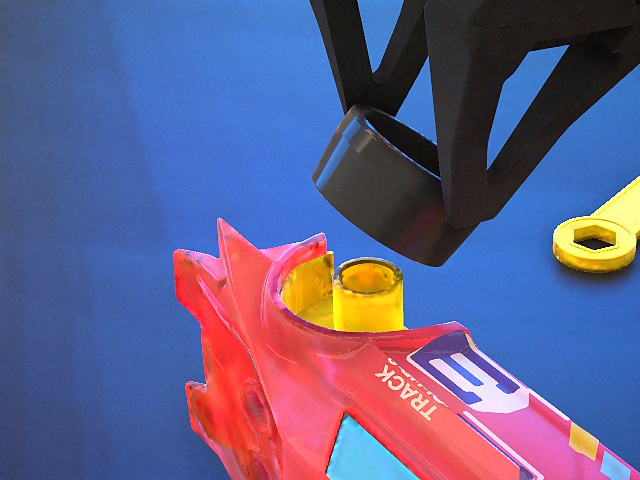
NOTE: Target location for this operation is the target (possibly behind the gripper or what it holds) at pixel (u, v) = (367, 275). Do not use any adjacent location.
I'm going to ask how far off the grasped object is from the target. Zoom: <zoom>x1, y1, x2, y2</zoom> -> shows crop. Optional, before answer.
<zoom>280, 80, 530, 330</zoom>
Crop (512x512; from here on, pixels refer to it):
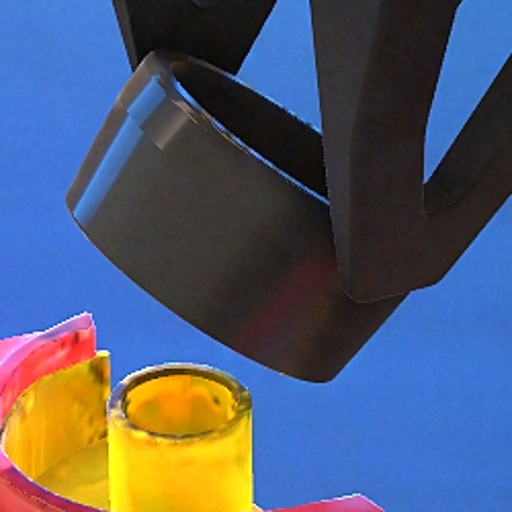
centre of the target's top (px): [179, 400]
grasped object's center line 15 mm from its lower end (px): [262, 195]
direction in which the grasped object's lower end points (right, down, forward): [-0.55, 0.80, 0.26]
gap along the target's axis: 17.7 mm
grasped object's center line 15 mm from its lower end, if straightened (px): [199, 188]
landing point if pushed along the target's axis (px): [202, 394]
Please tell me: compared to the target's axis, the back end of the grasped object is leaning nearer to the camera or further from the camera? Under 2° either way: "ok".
further
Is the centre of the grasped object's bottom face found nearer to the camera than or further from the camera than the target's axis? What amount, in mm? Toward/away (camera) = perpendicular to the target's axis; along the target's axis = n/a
1.5 mm further
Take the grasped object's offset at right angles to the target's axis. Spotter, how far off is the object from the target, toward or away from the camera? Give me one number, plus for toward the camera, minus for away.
-1.5 mm
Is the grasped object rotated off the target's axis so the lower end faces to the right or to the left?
left
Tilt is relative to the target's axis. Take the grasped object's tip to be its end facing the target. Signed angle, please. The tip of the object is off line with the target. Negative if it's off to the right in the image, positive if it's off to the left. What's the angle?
35°
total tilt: 37°
